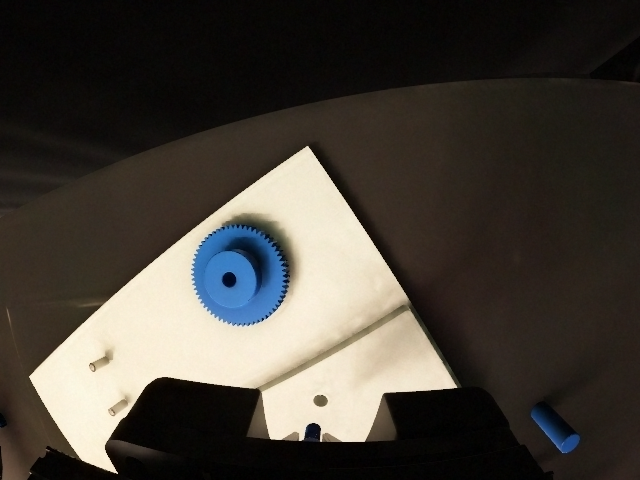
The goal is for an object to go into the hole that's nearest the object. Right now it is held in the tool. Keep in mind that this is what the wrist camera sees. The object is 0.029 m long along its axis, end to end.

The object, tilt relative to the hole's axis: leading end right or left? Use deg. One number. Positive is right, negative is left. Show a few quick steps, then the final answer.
Leading end at (313, 428)
10 mm back along its center line: (312, 437)
If it were straight, that would be at (310, 439)
The difference has a component of 1.0 px right
At about 1.97 px/mm, that's 1.0 / 1.97 = 0.5 mm
Its rear end leans asin(0.5 / 10) = 3° that way, so its leading end points left
So: -3

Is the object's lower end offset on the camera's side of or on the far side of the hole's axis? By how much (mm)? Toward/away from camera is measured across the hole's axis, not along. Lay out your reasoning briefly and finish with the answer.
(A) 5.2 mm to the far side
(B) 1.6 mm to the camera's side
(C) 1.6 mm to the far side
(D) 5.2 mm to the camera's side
Leading end at (313, 428), hole at (320, 400)
Gap along the axis ≈ 28.9 mm
Pushed straight in, it lands at (319, 402)
Its miss has a component of 2.2 px away from the camera
Scale that way ≈ 1.34 px/mm
Offset = 2.2 / 1.34 = 1.6 mm
So: C

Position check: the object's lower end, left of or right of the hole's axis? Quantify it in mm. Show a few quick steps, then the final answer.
Leading end at (313, 428), hole at (320, 400)
Gap along the axis ≈ 28.9 mm
Pushed straight in, it lands at (319, 402)
Its miss has a component of 0.3 px left
Scale that way ≈ 1.63 px/mm
Offset = 0.3 / 1.63 = 0.2 mm
So: Left, 0.2 mm
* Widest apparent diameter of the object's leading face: 15 px
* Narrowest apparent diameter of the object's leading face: 13 px
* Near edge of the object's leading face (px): (314, 422)
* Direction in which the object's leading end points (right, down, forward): [0.04, 0.08, 1.00]
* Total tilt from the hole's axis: 8°
